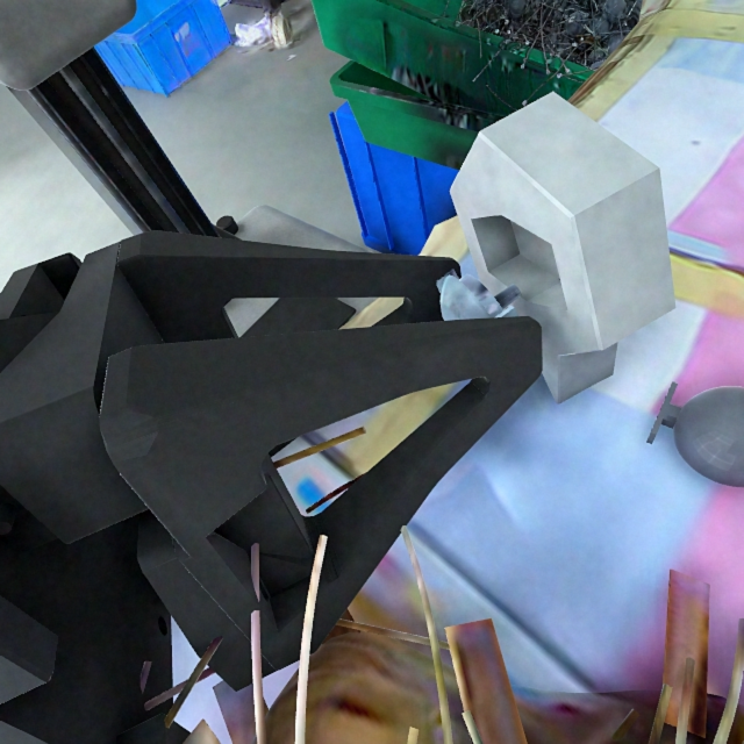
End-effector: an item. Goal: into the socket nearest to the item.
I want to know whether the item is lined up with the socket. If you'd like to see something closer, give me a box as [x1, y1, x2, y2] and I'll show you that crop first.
[380, 150, 650, 420]
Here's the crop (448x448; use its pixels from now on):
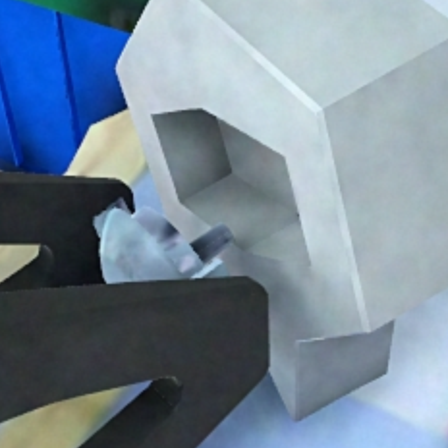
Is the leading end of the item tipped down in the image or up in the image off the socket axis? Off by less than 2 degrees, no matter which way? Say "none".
Up
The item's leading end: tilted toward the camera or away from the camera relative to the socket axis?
Toward
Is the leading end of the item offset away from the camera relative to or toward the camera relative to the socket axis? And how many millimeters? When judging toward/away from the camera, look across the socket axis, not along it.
2 mm away
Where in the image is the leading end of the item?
(227, 232)
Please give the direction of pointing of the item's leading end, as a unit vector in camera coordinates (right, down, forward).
[0.80, -0.59, -0.06]
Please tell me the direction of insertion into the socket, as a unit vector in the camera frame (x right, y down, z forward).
[0.87, -0.49, 0.05]
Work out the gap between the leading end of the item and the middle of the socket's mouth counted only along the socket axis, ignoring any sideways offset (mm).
2
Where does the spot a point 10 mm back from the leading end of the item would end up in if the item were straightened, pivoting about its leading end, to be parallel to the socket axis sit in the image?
(166, 266)
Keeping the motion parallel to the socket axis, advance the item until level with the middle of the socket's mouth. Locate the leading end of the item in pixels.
(239, 225)
